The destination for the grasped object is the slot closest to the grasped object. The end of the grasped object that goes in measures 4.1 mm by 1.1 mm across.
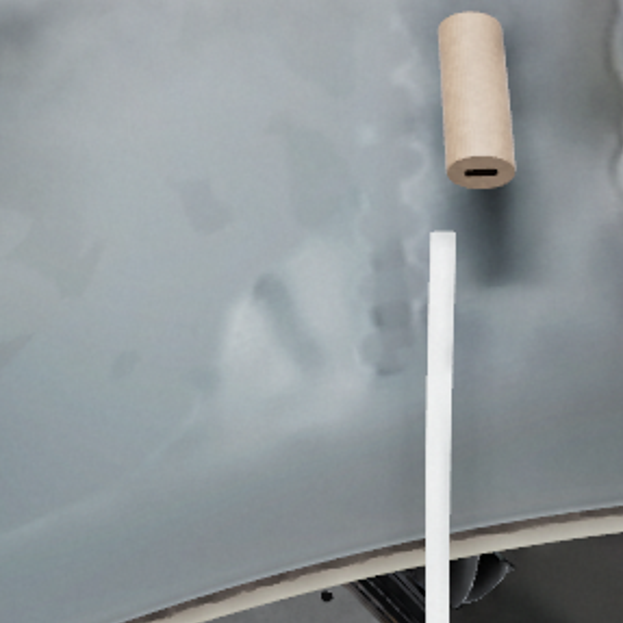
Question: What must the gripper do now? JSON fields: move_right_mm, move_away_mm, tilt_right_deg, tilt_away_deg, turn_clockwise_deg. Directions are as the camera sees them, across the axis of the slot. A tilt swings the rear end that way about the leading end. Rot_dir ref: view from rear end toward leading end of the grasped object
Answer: {"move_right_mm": 5.9, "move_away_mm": 4.8, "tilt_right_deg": 2, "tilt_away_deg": -16, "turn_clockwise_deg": 0}
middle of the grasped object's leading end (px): (443, 232)
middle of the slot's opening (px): (481, 172)
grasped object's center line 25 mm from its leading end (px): (445, 388)
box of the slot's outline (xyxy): [464, 168, 498, 176]
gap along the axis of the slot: 15.0 mm
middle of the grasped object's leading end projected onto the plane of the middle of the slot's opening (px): (439, 157)
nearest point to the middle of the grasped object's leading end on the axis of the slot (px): (485, 246)
